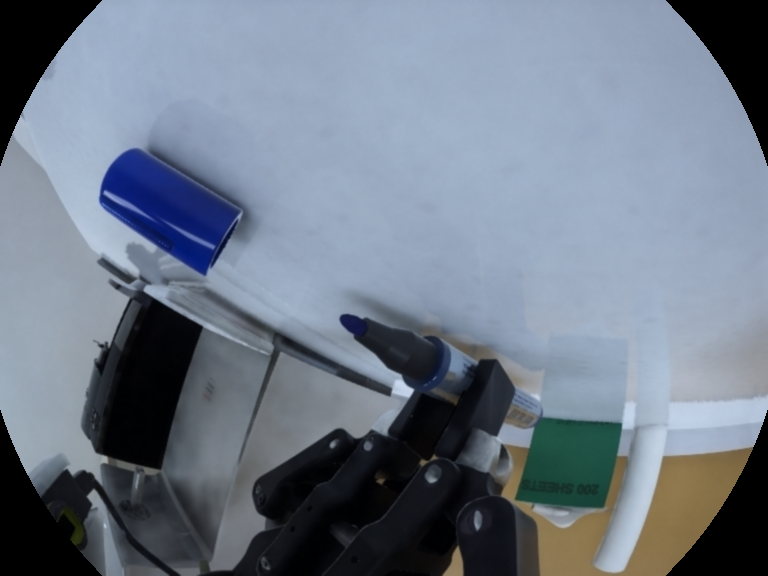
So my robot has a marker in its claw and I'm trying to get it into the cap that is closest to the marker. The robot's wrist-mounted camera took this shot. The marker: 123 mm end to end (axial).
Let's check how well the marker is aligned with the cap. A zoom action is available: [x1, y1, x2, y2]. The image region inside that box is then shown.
[170, 60, 510, 400]
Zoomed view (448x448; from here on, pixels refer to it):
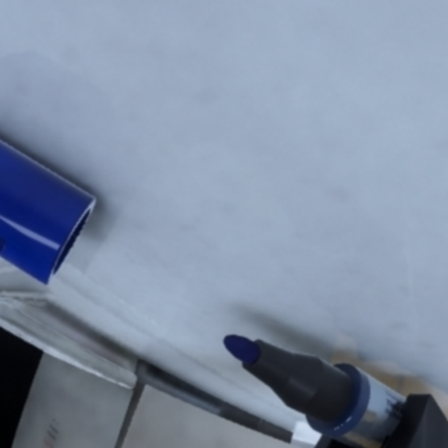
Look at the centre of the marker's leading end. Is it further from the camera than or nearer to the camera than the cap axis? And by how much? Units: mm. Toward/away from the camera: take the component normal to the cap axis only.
Hard to tell from this view: probably between 8.0 mm nearer and 3.0 mm further. I'd look again from closer, or from another side.
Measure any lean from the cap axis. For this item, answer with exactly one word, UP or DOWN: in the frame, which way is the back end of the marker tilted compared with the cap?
DOWN
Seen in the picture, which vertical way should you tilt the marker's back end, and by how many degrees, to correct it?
Up, 2°
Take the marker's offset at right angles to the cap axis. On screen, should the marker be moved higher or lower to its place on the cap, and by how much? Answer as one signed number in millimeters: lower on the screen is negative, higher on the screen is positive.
+1.7 mm
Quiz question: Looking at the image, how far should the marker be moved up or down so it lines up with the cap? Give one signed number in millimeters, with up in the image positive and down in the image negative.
+1.7 mm
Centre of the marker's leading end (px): x=224, y=338
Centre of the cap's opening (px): x=71, y=241
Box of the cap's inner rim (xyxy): [52, 208, 90, 275]
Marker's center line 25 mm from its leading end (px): x=313, y=387
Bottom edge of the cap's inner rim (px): x=53, y=275
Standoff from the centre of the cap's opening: 33.9 mm
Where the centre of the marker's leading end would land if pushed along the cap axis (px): x=65, y=249
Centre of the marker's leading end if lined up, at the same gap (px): x=222, y=327
